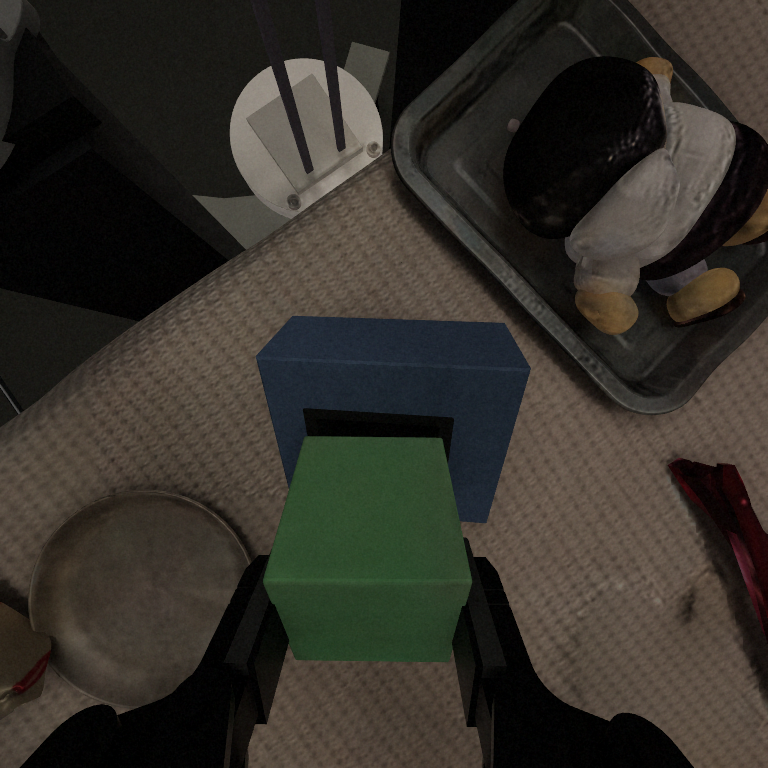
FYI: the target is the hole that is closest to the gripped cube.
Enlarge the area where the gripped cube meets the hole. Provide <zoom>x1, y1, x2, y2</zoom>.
<zoom>230, 280, 580, 630</zoom>
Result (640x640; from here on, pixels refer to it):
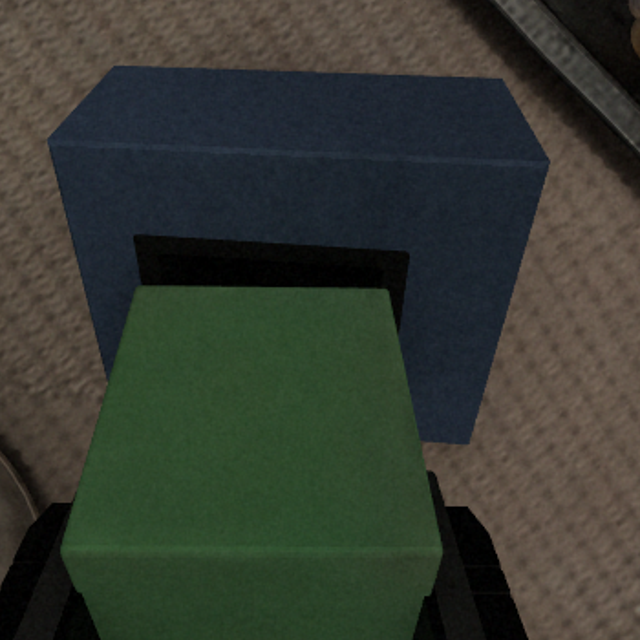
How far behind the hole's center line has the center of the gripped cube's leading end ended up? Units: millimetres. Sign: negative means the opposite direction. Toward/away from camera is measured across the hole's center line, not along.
-7
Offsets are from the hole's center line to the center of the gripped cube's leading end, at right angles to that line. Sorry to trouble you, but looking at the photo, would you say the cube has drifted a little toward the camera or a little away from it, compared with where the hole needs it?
toward
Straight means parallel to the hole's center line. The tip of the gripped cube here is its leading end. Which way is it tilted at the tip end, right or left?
left
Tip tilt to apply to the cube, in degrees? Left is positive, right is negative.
-4°
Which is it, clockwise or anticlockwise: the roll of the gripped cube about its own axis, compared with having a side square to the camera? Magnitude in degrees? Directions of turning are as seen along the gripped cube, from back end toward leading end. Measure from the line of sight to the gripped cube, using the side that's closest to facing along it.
3 deg anticlockwise
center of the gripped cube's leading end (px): (265, 369)
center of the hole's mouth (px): (271, 340)
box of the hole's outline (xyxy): [157, 253, 385, 413]
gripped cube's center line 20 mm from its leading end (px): (261, 453)
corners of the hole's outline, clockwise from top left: (157, 253), (385, 267), (367, 413), (179, 398)
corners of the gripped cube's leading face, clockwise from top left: (135, 283), (390, 285), (371, 439), (165, 437)
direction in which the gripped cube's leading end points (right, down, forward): [0.02, -0.55, 0.84]
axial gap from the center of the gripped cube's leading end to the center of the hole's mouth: 15 mm
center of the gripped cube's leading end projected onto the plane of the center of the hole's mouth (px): (272, 319)
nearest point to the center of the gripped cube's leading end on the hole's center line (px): (263, 390)
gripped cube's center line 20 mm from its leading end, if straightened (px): (253, 453)
